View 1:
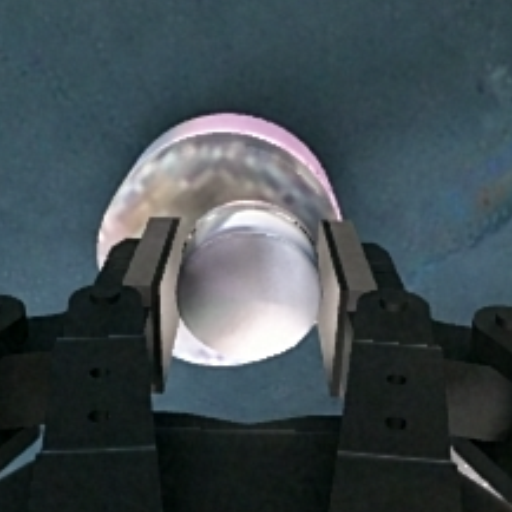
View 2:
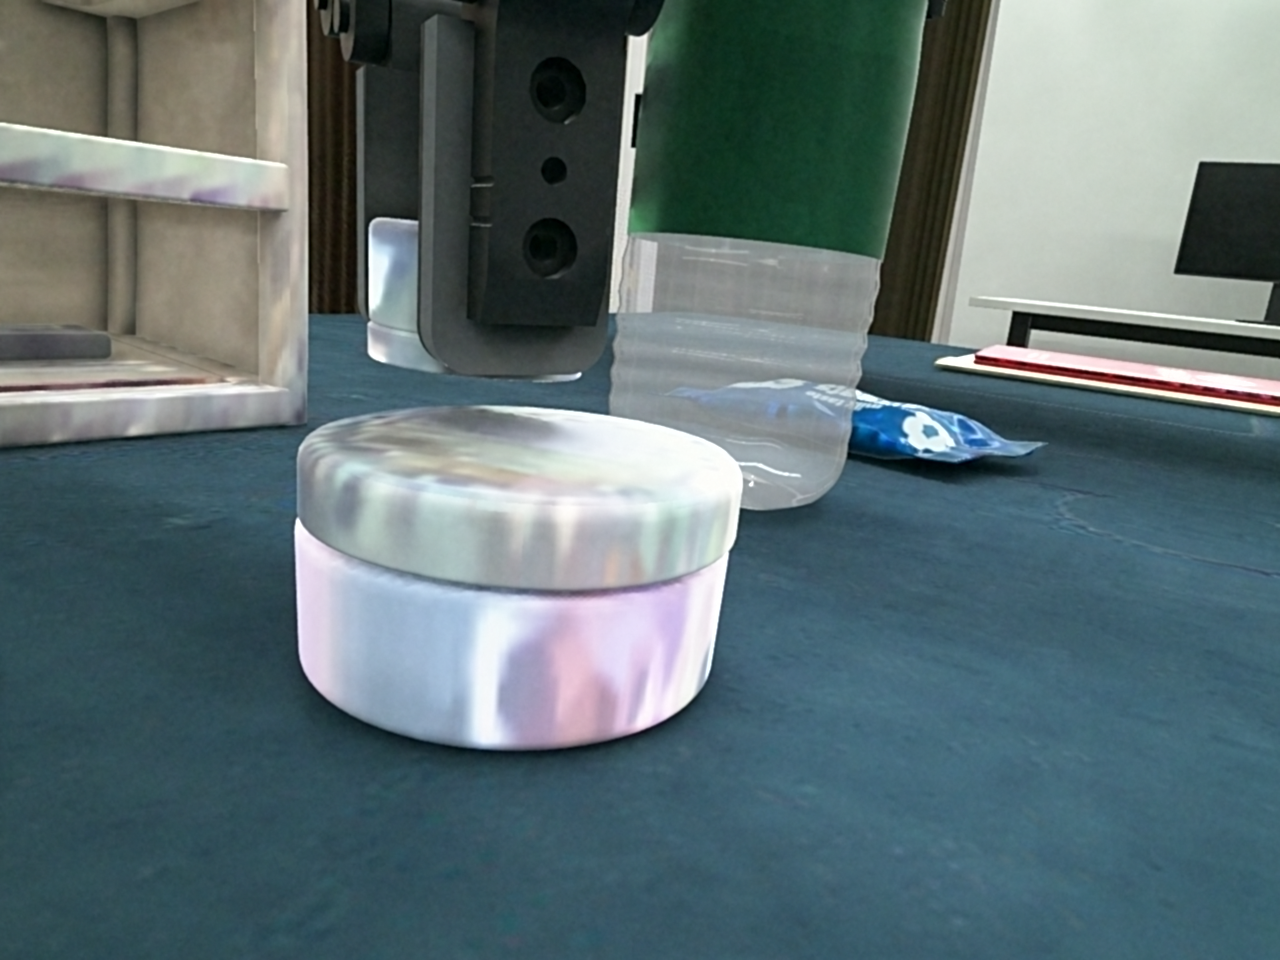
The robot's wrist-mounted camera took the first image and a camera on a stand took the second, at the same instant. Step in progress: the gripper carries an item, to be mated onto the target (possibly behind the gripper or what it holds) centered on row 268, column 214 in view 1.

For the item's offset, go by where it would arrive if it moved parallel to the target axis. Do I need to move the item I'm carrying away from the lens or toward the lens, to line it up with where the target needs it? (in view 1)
I need to move it away from the lens.

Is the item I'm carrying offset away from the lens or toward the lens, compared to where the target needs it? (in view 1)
It's offset toward the lens.

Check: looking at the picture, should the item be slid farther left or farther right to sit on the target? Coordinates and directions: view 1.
Farther left

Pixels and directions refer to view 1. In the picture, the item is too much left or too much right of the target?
Too much right

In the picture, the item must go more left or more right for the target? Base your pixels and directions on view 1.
More left
